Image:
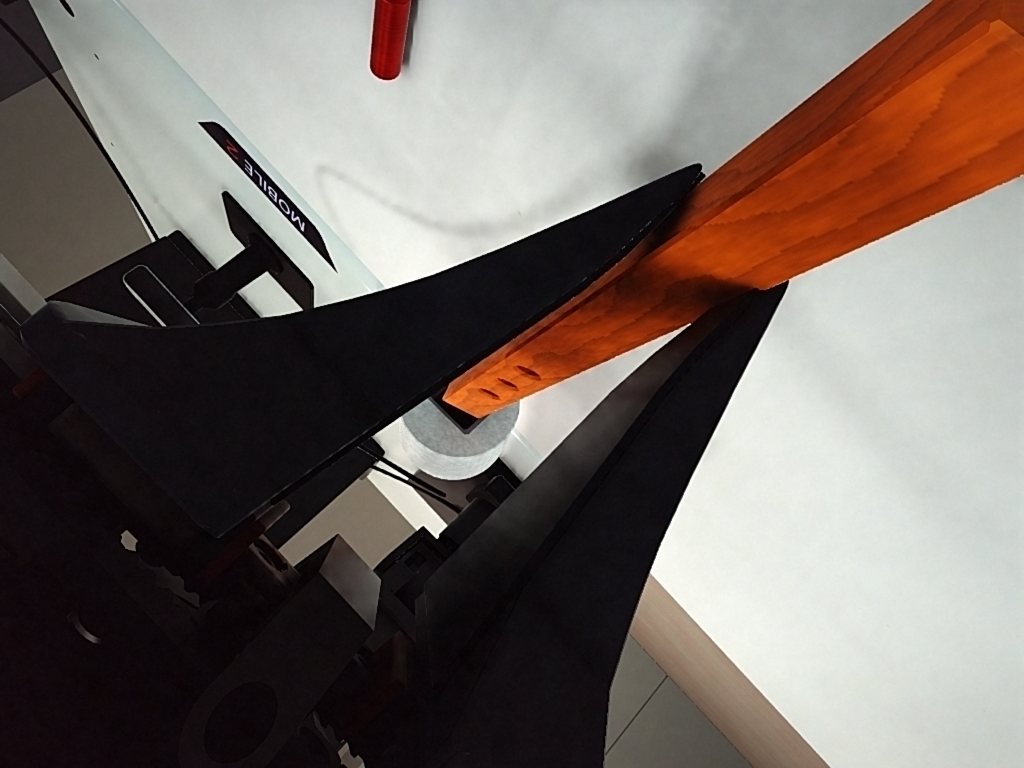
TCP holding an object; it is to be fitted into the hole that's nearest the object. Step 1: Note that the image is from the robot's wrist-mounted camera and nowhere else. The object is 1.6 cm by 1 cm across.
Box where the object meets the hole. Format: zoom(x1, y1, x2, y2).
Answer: zoom(390, 300, 560, 470)
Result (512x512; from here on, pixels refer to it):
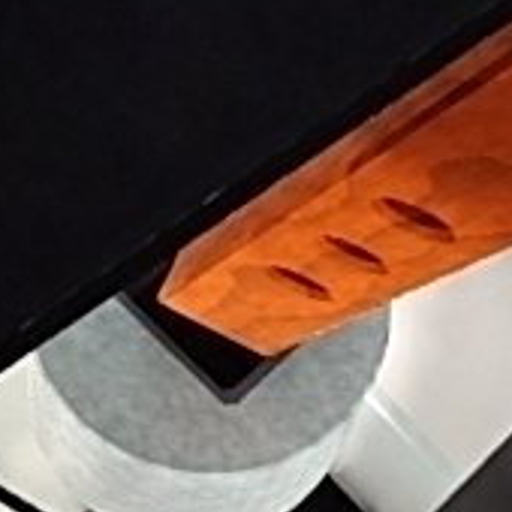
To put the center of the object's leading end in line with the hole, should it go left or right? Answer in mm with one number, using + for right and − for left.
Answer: -2.2
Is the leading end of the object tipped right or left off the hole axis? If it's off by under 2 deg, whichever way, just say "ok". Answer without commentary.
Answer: Left
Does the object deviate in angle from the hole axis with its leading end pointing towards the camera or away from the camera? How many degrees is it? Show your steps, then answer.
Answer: Leading end at (229, 294)
50 mm back along its center line: (338, 229)
If it were straight, that would be at (269, 137)
The difference has a component of 68.0 px towards the camera
At about 9.04 px/mm, that's 68.0 / 9.04 = 7.5 mm
Its tail end leans asin(7.5 / 50) = 9° that way, so its leading end points away from the camera
Final answer: 9 deg away
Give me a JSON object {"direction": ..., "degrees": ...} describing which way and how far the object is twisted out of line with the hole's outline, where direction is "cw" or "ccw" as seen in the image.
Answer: {"direction": "ccw", "degrees": 21}
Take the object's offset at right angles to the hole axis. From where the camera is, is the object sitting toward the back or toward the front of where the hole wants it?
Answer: front
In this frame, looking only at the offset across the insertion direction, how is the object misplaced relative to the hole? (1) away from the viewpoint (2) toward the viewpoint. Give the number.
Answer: 2
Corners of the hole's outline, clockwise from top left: (109, 279), (194, 203), (310, 315), (226, 394)
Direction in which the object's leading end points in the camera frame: [-0.28, 0.15, 0.95]
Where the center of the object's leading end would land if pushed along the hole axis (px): (223, 316)
